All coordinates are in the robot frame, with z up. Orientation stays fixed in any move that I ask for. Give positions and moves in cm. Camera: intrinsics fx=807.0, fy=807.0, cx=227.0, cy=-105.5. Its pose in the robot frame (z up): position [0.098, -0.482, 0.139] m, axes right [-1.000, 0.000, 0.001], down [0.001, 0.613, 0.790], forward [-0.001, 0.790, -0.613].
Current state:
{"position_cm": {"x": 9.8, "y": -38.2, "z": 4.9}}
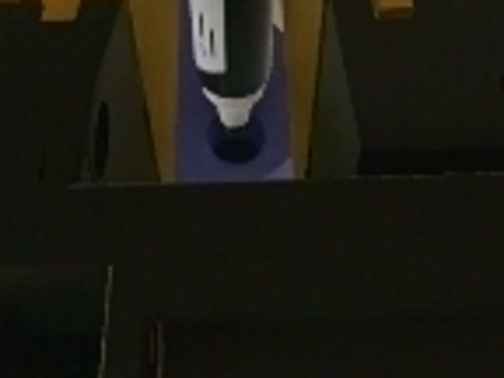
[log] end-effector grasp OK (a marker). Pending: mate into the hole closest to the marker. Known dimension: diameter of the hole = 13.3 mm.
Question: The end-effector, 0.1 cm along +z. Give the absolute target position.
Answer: {"x": 9.8, "y": -38.2, "z": 5.0}
